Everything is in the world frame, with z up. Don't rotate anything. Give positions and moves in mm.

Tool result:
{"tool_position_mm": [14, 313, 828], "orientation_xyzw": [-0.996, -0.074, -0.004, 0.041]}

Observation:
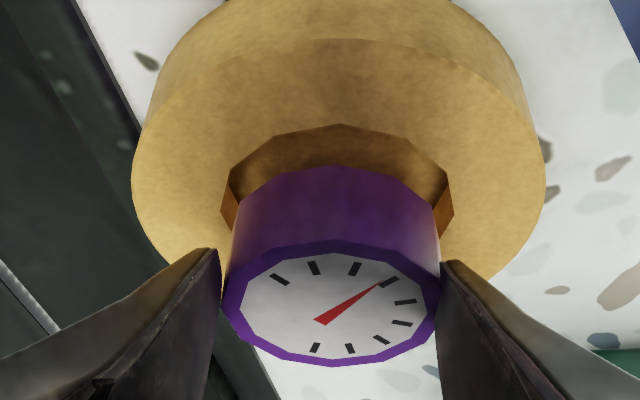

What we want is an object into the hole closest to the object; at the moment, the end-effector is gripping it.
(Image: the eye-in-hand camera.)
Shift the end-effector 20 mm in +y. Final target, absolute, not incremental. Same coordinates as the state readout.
[14, 333, 828]
